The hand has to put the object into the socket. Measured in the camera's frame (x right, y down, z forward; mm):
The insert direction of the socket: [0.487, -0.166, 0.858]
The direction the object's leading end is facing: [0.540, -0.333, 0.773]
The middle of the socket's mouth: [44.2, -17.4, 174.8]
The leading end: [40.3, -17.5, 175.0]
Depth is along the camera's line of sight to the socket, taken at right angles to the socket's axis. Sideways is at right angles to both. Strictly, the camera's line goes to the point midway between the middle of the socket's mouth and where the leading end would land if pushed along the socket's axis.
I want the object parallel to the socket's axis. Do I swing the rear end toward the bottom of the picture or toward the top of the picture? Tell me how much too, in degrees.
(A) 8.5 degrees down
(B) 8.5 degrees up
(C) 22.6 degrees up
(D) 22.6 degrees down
B
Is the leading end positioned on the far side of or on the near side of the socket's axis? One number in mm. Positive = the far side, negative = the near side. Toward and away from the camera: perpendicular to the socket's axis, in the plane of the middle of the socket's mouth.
3.3
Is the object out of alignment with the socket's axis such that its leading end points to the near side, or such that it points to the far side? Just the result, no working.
Near side
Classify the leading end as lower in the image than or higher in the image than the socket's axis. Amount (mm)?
1.1 mm higher
